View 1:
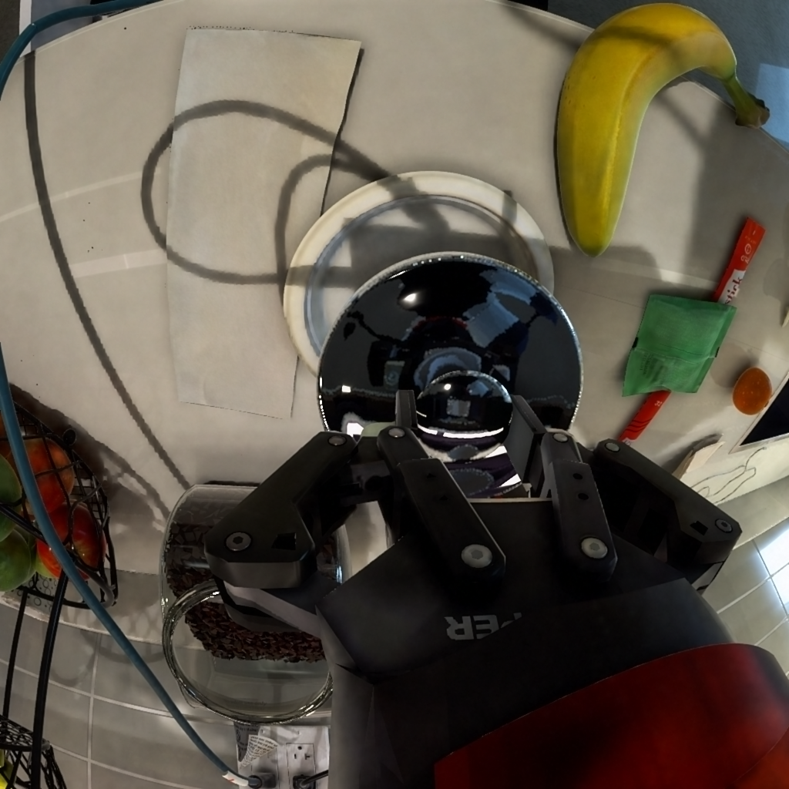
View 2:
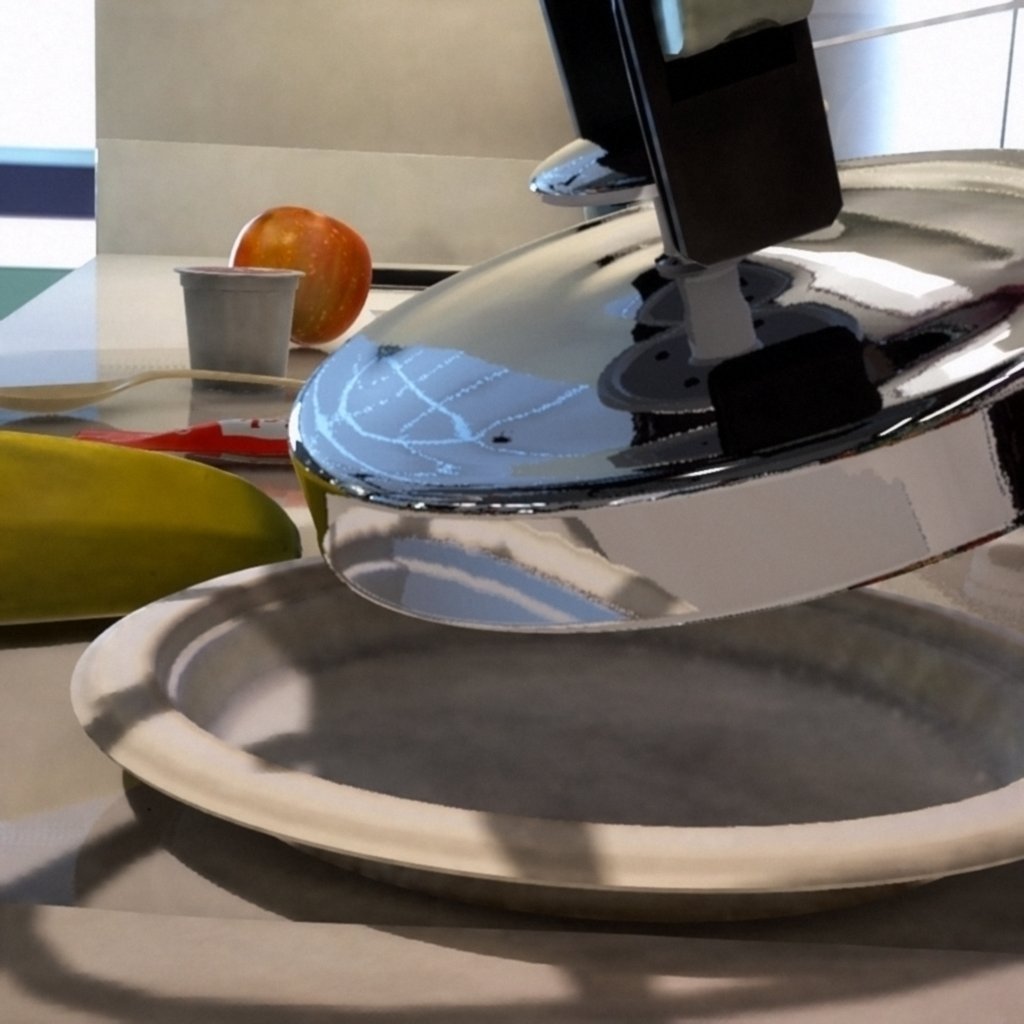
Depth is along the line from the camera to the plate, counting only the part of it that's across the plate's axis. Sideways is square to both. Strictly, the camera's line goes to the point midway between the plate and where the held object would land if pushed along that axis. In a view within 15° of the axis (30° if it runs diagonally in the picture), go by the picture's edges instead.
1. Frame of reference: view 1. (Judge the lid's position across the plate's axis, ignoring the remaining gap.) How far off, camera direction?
21.8 mm too far from the camera.
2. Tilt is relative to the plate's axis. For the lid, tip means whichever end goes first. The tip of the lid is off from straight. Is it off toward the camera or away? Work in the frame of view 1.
away
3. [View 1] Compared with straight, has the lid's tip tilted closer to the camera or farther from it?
Farther from the camera.
